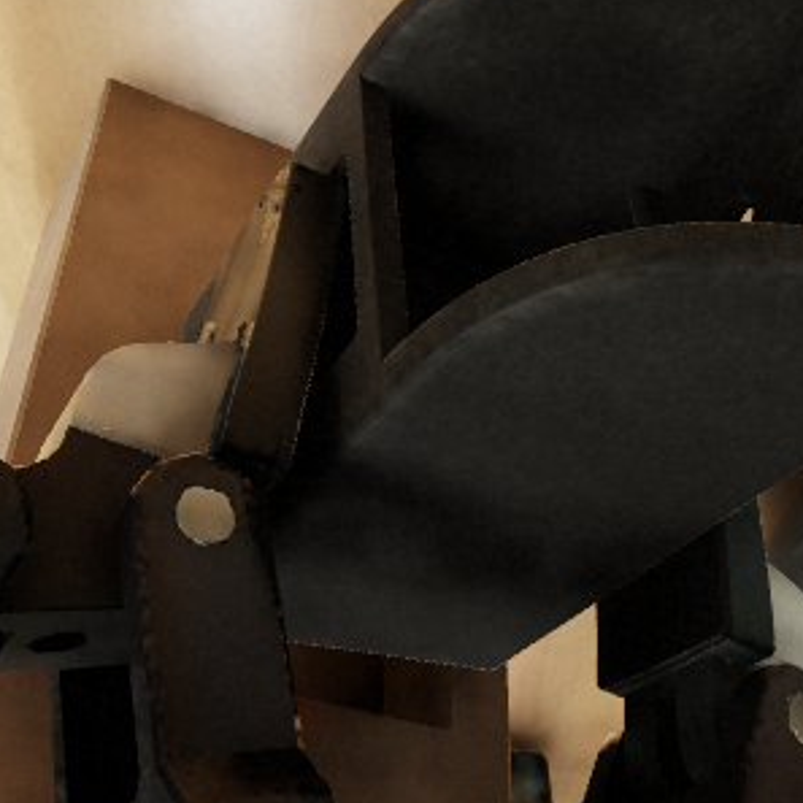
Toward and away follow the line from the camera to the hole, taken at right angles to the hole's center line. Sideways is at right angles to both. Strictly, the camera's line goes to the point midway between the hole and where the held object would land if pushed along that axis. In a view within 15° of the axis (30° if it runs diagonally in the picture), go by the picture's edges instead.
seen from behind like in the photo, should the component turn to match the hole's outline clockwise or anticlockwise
clockwise
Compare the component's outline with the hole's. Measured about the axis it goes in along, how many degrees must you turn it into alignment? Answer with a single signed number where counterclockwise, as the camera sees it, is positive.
-6 degrees
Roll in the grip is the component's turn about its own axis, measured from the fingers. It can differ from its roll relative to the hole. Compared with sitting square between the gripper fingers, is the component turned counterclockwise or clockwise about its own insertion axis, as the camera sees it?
Counterclockwise
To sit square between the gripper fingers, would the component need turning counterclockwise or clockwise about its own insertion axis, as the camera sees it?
Clockwise
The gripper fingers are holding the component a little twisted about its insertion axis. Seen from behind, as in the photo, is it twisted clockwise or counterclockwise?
Counterclockwise
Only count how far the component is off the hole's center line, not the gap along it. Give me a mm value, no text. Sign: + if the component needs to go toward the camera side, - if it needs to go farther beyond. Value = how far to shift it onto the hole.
2
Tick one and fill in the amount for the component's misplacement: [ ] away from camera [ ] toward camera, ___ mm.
Away from camera, 2 mm
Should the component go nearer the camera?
Yes
